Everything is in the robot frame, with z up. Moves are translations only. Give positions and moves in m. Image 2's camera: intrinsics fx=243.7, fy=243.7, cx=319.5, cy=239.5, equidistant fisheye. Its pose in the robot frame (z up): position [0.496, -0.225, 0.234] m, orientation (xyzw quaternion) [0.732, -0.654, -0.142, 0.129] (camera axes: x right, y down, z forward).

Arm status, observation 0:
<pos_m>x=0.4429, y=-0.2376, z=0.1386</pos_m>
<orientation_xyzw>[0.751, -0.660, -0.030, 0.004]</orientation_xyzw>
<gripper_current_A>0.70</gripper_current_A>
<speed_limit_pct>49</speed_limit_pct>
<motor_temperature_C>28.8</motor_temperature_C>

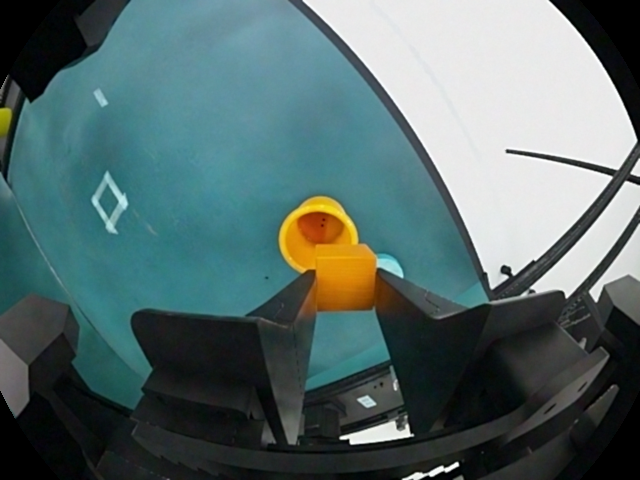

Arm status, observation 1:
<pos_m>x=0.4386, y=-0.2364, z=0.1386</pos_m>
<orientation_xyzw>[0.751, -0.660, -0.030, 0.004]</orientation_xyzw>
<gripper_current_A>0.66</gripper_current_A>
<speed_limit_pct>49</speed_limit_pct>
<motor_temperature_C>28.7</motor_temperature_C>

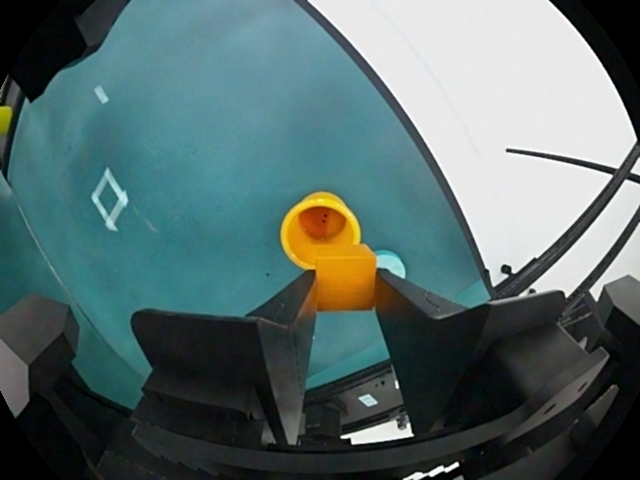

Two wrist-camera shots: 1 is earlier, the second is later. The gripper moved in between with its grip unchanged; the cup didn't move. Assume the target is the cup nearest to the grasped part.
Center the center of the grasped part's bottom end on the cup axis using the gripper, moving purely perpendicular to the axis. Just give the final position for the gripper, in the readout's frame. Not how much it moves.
x=0.4303, y=-0.2243, z=0.1386
